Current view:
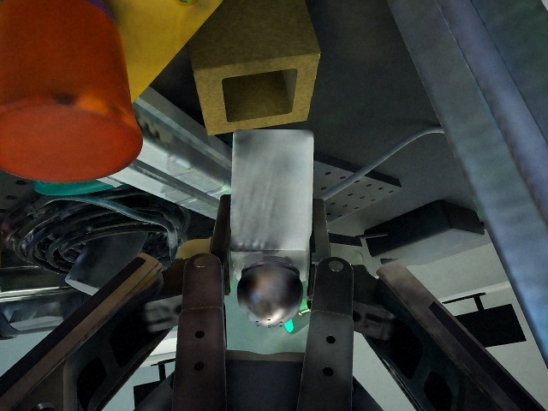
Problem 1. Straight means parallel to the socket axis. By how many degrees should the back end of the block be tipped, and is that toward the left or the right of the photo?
11°, toward the right.

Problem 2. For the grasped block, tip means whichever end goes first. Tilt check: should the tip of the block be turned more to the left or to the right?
left

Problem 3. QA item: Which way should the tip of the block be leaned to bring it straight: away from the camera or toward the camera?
The tip should be leaned 14° toward the camera.

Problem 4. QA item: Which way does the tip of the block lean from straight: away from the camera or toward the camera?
The tip leans 14° away from the camera.
